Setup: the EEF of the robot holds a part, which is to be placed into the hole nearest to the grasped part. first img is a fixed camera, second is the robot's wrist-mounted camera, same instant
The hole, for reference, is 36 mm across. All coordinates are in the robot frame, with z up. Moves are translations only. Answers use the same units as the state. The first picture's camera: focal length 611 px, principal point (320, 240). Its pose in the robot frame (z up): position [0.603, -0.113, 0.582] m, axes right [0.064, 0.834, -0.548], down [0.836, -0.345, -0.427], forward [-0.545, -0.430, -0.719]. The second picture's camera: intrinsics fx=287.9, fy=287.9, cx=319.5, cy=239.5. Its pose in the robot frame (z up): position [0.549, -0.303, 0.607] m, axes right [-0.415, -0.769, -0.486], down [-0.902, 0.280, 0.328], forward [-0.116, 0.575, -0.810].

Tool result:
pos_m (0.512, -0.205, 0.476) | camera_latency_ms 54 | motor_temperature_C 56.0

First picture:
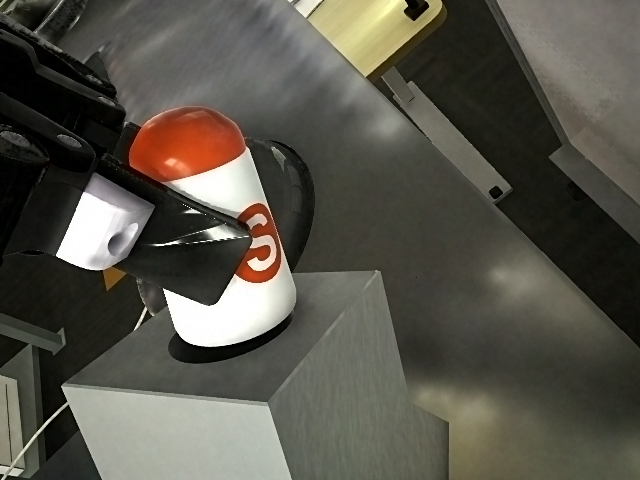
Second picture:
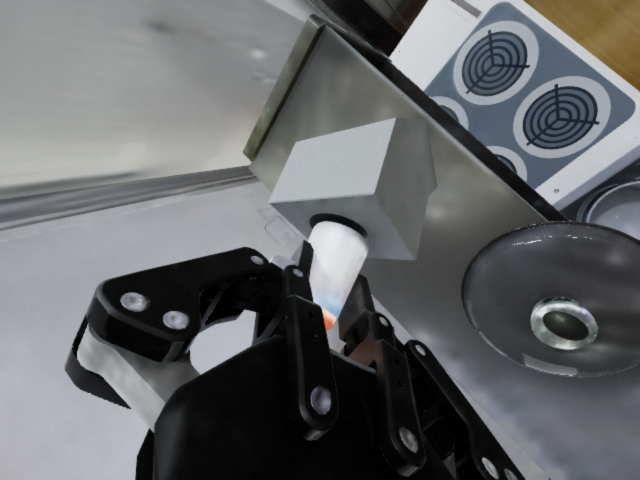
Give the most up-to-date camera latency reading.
54 ms

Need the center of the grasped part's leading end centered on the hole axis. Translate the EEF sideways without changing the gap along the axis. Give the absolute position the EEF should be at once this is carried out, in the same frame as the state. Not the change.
(0.516, -0.205, 0.479)
